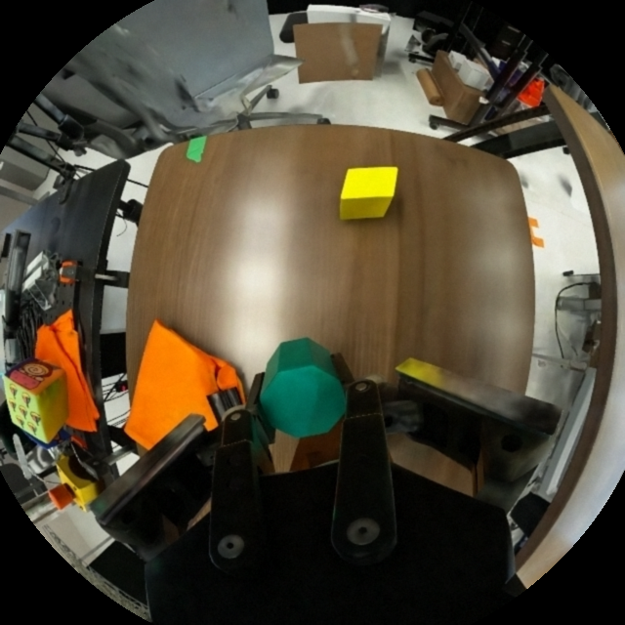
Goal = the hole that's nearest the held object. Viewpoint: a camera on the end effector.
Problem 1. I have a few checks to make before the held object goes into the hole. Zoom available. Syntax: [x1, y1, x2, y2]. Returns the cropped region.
[200, 310, 450, 560]
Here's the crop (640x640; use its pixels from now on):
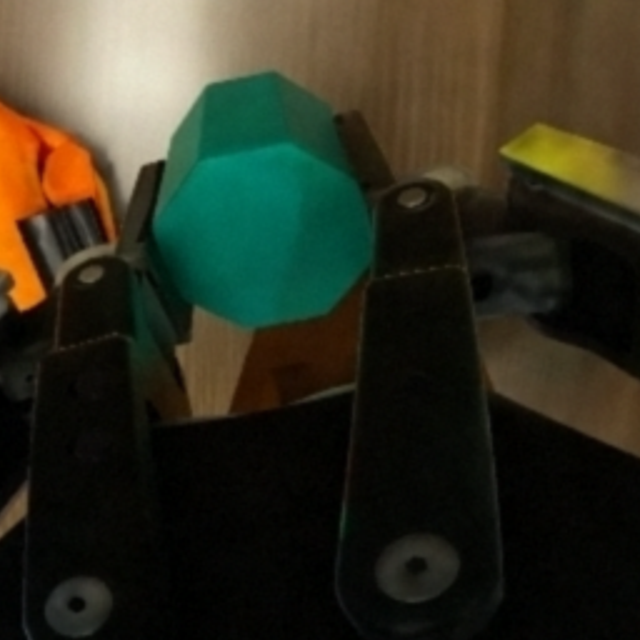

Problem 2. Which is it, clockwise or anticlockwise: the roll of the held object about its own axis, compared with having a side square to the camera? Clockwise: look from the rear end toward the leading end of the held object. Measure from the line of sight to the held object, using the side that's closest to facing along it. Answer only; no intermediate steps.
Clockwise

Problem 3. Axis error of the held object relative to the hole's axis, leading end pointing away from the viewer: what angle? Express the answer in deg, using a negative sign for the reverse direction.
+15

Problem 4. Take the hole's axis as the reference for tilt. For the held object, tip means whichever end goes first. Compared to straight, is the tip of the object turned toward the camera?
No

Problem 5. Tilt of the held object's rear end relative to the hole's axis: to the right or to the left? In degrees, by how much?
Right, 2°

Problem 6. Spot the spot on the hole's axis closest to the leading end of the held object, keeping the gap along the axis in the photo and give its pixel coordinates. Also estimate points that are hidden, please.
[304, 258]

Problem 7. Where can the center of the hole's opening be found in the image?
[344, 401]

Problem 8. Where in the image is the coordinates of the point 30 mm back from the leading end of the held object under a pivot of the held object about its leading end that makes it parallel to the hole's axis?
[244, 133]

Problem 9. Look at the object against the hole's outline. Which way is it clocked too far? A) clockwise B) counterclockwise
B

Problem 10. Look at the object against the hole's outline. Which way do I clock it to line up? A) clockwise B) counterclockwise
A

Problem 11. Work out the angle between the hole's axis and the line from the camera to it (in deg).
55°

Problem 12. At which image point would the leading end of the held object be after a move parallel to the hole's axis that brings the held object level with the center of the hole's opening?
[320, 407]

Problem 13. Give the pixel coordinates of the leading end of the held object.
[279, 264]

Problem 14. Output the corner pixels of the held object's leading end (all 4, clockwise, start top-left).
[236, 225], [310, 210], [335, 313], [239, 332]

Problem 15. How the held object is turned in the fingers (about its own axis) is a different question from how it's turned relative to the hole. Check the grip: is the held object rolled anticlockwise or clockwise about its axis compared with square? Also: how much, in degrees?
Anticlockwise, 1°
